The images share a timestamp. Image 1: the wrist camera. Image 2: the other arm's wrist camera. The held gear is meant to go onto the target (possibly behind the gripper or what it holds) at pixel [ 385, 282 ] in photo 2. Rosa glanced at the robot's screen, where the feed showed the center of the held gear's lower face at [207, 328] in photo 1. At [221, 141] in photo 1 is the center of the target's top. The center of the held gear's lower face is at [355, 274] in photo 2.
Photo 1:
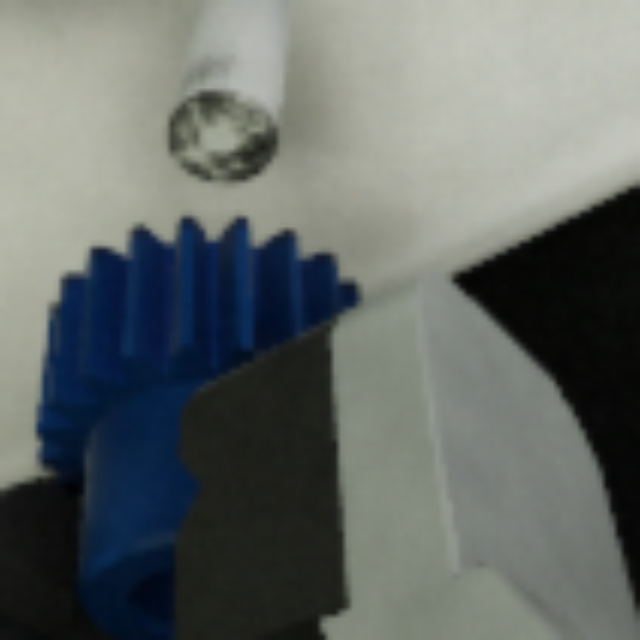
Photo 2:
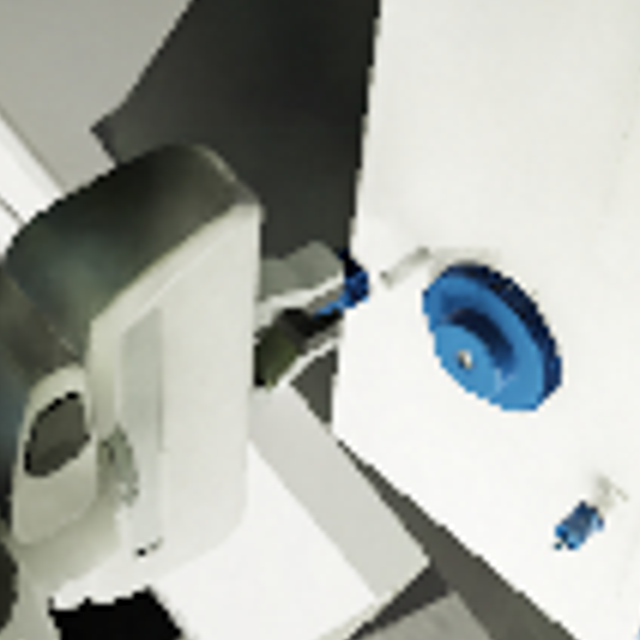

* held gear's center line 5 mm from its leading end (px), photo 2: [345, 279]
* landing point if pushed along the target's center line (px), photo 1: [219, 246]
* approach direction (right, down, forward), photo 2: [0.68, -0.64, 0.37]
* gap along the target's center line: 8.9 mm

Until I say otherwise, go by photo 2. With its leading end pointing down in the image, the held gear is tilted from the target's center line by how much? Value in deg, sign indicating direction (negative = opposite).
8

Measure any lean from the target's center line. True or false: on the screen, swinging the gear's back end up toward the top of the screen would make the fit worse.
True

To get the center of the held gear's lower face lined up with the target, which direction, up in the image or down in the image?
down

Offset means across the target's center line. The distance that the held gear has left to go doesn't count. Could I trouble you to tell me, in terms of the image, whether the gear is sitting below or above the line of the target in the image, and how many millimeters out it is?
Above, 9.1 mm
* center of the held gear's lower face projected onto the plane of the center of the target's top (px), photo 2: [372, 261]
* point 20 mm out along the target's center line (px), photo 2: [347, 310]

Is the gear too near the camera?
Yes

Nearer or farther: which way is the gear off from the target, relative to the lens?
Nearer
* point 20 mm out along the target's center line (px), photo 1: [187, 338]

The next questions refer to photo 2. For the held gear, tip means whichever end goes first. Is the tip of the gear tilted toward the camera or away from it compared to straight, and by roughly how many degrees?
Toward the camera, 4°

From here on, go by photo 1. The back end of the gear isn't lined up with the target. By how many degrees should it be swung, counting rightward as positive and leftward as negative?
-7°

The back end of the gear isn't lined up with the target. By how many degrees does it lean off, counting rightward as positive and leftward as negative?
+7°
